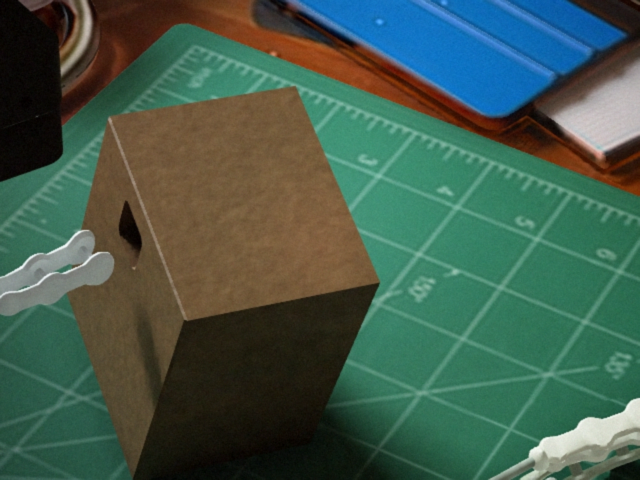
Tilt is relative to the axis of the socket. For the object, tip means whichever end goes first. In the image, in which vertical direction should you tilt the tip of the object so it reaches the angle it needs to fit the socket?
Down

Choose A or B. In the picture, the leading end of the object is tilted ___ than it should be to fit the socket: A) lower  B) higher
B

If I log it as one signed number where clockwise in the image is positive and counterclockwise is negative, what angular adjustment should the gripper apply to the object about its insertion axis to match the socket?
11°

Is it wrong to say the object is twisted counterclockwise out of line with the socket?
No

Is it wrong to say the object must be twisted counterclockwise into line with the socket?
Yes

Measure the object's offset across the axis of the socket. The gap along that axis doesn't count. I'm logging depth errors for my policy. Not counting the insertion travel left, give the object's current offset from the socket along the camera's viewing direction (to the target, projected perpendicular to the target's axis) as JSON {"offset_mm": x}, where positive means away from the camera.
{"offset_mm": 6}

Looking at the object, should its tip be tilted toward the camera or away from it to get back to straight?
toward

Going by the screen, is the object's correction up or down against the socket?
The correction is up on the screen.
